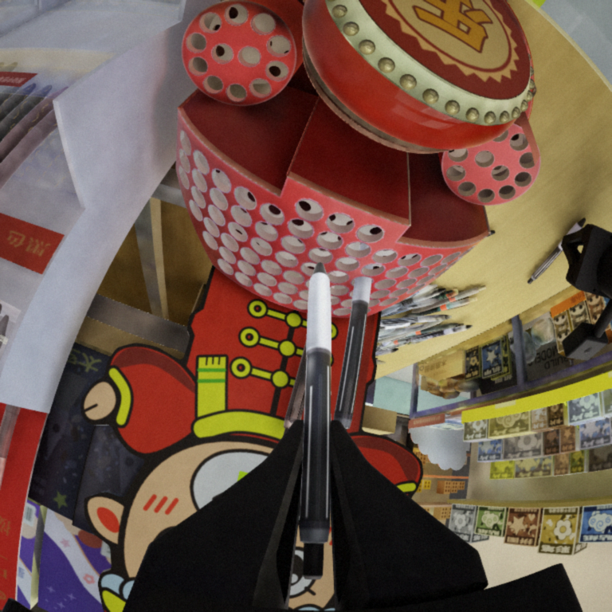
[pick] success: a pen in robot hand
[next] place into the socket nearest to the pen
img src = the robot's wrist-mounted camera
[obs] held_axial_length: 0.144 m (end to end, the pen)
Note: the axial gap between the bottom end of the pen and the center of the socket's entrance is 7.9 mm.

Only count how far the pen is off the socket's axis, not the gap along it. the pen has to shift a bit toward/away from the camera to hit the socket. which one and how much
away, 3.2 mm

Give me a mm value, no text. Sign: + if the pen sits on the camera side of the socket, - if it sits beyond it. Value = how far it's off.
3.2

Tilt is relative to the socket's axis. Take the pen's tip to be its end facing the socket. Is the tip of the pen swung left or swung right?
It's swung left.

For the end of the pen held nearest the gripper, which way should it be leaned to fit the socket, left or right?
left

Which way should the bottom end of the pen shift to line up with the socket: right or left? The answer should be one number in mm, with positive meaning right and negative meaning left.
-0.6

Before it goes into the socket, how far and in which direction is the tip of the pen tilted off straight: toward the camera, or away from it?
14° away from the camera
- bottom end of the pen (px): (319, 263)
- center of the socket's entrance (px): (320, 255)
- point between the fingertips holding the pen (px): (317, 432)
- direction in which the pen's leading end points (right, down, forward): [0.04, -0.74, 0.67]
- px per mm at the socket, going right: 1.8
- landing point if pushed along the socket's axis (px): (322, 252)
